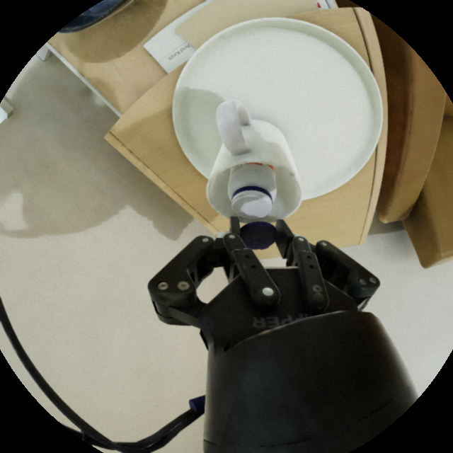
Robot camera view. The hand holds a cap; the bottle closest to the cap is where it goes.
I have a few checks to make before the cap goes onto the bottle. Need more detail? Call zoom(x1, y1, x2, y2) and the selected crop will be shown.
zoom(200, 170, 300, 270)
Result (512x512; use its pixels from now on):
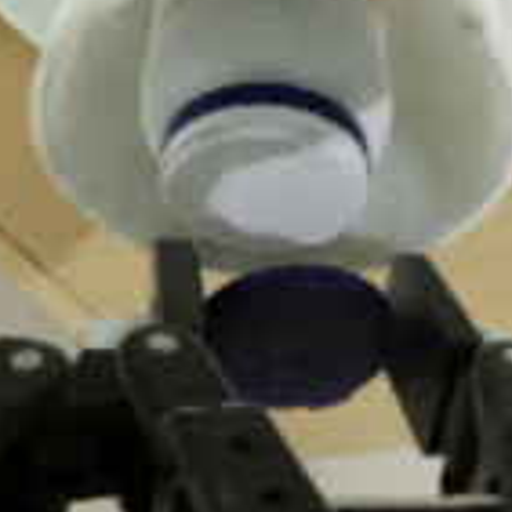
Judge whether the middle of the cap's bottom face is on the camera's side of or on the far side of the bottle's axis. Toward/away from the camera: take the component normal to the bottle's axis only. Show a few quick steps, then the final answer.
Leading end at x=292, y=335, bottle at x=262, y=201
Gap along the axis ≈ 17.6 mm
Pushed straight on, it lands at x=294, y=255
Its miss has a component of 52.5 px away from the camera
Scale that way ≈ 3.07 px/mm
Offset = 52.5 / 3.07 = 17.1 mm
Final answer: Far side
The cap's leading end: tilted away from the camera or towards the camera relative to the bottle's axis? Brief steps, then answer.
If it were straight, the cap would be seen about 62° from end-on
It's seen about 53° from end-on
Its tail end leans 62 - 53 = 9° towards the camera, so its leading end points away from the camera
Final answer: Away
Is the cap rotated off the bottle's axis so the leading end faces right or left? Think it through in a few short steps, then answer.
Leading end at x=292, y=335
10 mm back along its center line: x=297, y=380
If it were straight, that would be at x=291, y=384
The difference has a component of 6.1 px right
At about 5.58 px/mm, that's 6.1 / 5.58 = 1.1 mm
Its tail end leans asin(1.1 / 10) = 6° that way, so its leading end points left
Final answer: Left
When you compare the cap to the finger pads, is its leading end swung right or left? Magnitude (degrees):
Hard to tell from this view: probably between 18 degrees left and 16 degrees right. A closer look or another angle would help.
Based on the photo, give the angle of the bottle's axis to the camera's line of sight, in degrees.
53
